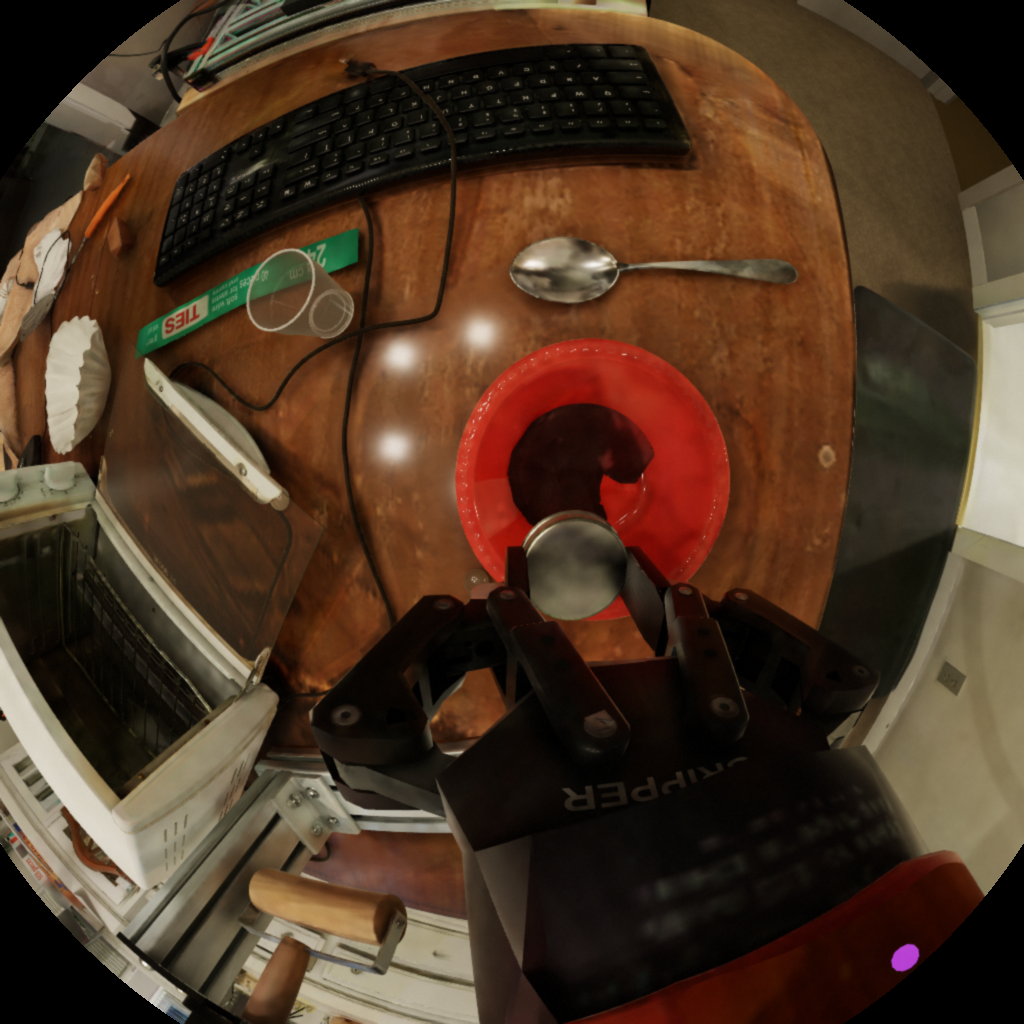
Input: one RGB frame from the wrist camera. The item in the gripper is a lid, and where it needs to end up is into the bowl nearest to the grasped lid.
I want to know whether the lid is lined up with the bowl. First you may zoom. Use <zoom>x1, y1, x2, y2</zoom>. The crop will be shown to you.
<zoom>340, 240, 870, 770</zoom>
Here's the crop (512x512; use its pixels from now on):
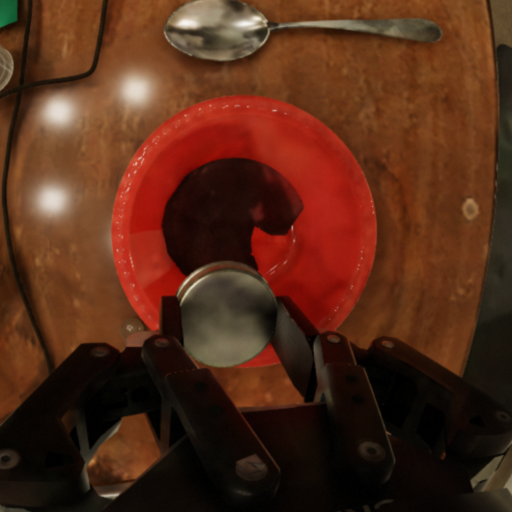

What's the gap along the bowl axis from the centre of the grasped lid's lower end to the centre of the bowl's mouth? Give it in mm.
Unclear when looking along the axis: about 23 to 45 mm. A look from the side would settle it.
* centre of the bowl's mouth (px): x=249, y=236
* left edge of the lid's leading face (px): x=170, y=313
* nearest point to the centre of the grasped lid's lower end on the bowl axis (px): x=257, y=247
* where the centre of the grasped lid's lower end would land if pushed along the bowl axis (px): x=222, y=289
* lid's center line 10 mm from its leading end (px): x=227, y=320
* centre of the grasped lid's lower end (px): x=223, y=312
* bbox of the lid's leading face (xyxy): [171, 260, 274, 359]

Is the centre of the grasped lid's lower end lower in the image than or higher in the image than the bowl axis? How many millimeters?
lower, 28.3 mm

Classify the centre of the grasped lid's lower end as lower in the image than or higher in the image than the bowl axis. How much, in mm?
lower, 28.3 mm

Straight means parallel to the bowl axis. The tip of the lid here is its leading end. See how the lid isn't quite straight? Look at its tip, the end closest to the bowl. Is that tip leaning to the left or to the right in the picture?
Left

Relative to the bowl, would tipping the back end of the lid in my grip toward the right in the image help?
No
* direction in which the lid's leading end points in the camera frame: [-0.03, -0.21, 0.98]
